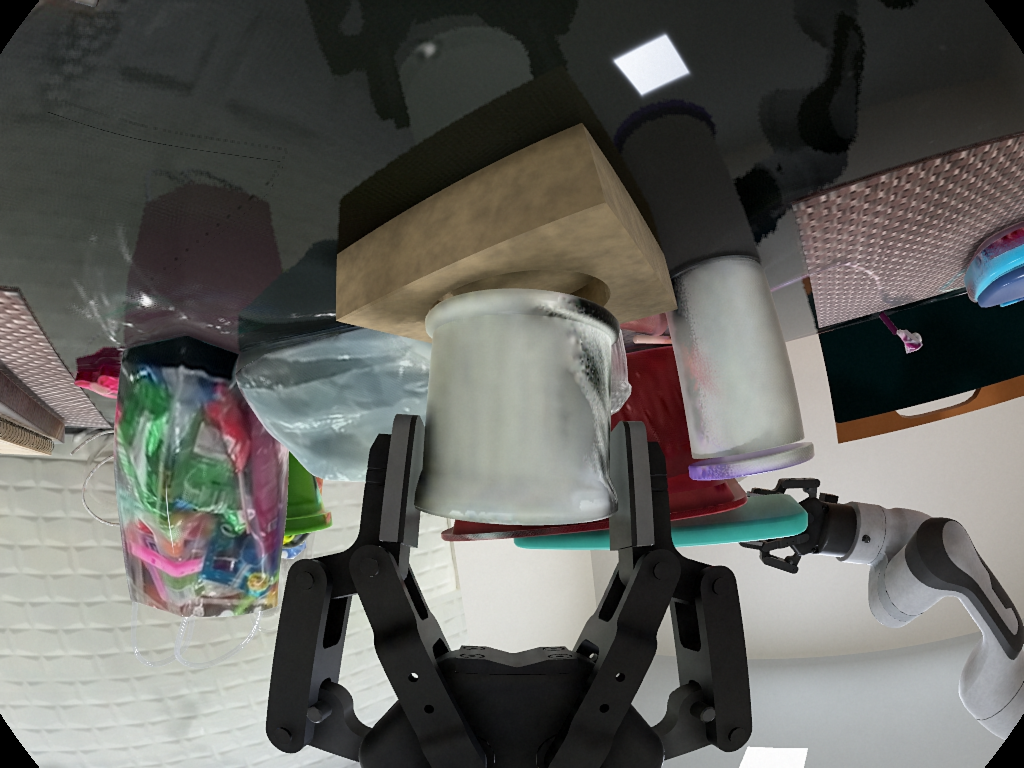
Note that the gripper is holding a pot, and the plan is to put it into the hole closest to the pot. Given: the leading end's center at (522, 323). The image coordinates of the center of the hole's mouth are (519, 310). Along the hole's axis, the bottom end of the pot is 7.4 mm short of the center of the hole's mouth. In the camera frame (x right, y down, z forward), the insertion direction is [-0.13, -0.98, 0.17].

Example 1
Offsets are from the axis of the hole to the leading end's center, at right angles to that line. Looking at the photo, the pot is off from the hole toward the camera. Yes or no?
Yes
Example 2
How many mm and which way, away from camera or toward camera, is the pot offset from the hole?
7.4 mm toward the camera.
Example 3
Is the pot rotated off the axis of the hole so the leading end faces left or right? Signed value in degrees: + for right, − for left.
+10
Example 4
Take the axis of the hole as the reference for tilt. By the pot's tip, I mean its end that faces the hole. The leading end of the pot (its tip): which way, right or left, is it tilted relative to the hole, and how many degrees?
Right, 10°
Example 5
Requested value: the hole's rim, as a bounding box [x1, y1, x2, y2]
[427, 269, 609, 338]
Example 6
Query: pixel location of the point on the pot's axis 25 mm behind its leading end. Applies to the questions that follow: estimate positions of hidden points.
(519, 396)
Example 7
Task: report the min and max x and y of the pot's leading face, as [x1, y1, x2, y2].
[426, 286, 618, 346]
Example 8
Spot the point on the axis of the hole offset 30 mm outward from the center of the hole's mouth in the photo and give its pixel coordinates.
(531, 392)
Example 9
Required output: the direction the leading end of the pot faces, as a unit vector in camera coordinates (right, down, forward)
[0.05, -0.99, 0.16]
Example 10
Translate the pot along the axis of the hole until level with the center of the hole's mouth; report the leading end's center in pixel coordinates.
(519, 302)
